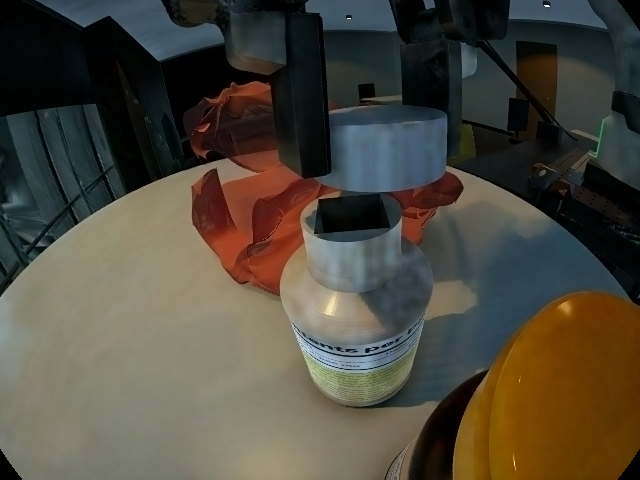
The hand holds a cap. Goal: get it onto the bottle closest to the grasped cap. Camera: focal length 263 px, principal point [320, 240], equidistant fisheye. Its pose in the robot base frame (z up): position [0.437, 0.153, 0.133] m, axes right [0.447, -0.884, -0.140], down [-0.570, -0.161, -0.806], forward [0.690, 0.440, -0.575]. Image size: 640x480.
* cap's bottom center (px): [378, 164]
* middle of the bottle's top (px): [350, 211]
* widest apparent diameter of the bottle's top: 102 px
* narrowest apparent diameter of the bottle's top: 52 px
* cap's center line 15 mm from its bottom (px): [374, 114]
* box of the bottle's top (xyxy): [300, 189, 402, 242]
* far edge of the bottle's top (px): [351, 189]
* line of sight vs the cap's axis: 71°
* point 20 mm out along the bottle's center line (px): [344, 147]
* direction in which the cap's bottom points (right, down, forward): [0.14, 0.82, 0.56]
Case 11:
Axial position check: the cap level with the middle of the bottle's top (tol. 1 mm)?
no
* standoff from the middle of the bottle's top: 12.8 mm
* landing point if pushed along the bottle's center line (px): [380, 202]
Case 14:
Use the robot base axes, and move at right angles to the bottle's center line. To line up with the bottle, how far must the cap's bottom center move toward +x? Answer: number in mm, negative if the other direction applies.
-7.6
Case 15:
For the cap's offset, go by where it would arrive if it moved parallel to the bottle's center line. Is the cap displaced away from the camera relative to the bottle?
Yes
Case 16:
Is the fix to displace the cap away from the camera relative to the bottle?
No
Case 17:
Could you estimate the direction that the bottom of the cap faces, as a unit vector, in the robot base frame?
[-0.02, -0.01, -1.00]
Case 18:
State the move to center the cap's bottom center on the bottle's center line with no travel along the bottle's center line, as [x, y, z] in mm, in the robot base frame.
[-7.6, 7.1, 0.0]
